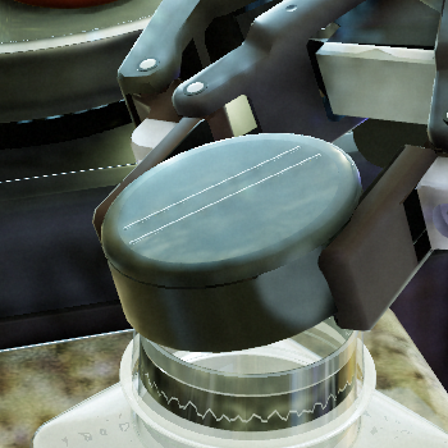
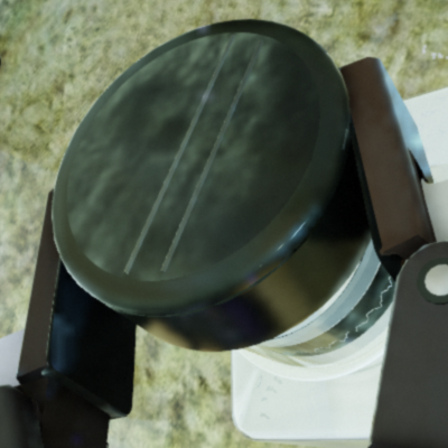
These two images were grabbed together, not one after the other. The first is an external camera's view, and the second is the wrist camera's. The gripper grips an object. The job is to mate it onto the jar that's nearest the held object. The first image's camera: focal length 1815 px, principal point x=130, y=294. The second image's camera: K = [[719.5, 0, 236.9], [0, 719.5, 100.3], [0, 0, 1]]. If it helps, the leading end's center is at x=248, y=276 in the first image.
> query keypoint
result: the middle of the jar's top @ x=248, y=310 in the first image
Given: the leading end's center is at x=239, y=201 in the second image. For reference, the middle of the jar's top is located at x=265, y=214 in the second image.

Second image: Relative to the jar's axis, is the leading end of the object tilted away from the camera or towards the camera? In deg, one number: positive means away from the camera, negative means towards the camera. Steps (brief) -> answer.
Leading end at x=239, y=201
10 mm back along its center line: x=213, y=173
If it were straight, that would be at x=203, y=184
The difference has a component of 2.5 px towards the camera
At about 4.13 px/mm, that's 2.5 / 4.13 = 0.6 mm
Its rear end leans asin(0.6 / 10) = 3° that way, so its leading end points away from the camera
So: +3

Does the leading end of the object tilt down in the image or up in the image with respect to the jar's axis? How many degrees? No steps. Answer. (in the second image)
down, 14 degrees

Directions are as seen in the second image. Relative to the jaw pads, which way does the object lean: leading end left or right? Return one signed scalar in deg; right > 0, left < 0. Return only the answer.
0

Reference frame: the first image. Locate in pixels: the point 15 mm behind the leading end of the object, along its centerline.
x=232, y=217

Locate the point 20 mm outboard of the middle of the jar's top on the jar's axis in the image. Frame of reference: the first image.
x=250, y=230

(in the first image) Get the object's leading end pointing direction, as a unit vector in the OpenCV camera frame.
[0.26, 0.81, 0.52]

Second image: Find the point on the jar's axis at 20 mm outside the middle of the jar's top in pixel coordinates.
x=197, y=182

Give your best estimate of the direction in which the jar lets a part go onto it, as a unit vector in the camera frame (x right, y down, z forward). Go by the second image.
[0.61, 0.38, 0.70]

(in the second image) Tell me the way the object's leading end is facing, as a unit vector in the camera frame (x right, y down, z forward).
[0.45, 0.57, 0.69]

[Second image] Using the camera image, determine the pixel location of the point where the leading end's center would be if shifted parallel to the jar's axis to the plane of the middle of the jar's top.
x=266, y=213

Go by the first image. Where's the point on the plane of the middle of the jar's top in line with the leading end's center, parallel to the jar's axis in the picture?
x=247, y=309
